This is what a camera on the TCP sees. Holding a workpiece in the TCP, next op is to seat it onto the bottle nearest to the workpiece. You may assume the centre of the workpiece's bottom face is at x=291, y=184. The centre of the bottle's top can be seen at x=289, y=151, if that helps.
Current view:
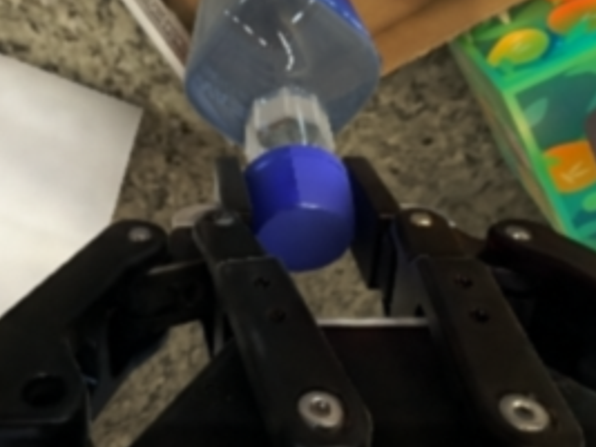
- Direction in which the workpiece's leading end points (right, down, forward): [-0.01, -0.62, 0.79]
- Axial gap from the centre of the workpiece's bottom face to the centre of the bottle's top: 6.5 mm
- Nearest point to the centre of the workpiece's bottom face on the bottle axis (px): x=290, y=163
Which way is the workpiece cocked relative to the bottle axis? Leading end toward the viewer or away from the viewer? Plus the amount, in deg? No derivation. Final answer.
Toward, 9°
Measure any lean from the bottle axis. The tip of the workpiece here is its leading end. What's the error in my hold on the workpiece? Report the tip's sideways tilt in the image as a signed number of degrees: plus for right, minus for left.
-4°
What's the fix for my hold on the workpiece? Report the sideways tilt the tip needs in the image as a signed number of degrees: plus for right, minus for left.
4°
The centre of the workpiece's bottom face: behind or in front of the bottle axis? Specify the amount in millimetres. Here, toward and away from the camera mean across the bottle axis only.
Behind, 7.4 mm
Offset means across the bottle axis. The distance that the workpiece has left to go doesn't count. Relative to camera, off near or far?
Far
